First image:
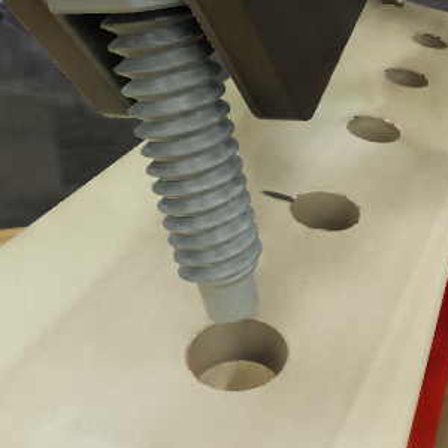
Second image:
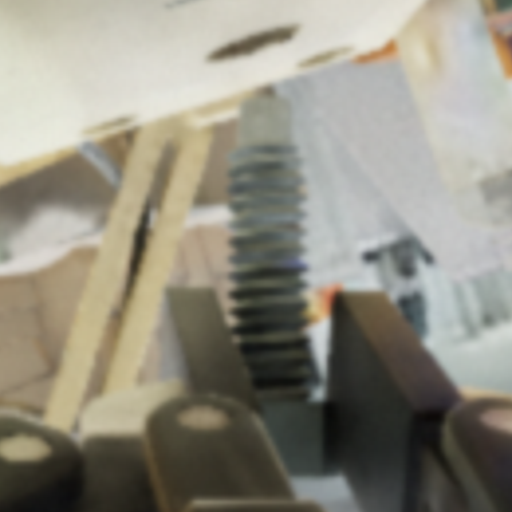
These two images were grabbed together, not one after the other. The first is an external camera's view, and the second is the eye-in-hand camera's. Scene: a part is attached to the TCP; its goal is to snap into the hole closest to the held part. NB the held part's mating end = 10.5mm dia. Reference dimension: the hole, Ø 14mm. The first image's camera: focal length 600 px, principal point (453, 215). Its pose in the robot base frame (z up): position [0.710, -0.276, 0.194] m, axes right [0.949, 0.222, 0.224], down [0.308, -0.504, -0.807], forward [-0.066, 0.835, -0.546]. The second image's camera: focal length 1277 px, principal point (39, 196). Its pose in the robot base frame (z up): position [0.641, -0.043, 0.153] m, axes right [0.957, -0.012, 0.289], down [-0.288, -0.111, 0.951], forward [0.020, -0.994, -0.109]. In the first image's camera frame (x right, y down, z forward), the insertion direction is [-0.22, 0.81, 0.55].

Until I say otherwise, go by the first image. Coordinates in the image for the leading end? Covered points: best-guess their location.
(234, 309)
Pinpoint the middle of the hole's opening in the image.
(239, 351)
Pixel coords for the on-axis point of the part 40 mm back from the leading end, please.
(154, 13)
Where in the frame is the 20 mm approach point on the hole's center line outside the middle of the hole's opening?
(243, 245)
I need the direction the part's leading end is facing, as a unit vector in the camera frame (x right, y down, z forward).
[0.06, 0.89, 0.45]
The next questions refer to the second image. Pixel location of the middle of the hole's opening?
(253, 44)
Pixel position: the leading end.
(265, 100)
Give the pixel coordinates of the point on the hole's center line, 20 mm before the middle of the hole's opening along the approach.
(297, 179)
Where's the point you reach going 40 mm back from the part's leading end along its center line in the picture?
(271, 390)
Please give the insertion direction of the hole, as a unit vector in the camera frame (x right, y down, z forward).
[-0.29, -0.95, 0.11]
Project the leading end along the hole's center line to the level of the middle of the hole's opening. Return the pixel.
(247, 46)
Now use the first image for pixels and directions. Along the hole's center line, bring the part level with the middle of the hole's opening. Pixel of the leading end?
(233, 349)
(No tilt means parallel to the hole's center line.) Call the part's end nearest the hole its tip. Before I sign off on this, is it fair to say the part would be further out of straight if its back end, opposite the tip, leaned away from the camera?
Yes
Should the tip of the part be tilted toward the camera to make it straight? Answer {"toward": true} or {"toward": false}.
{"toward": false}
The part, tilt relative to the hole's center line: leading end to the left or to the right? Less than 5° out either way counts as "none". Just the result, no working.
Right
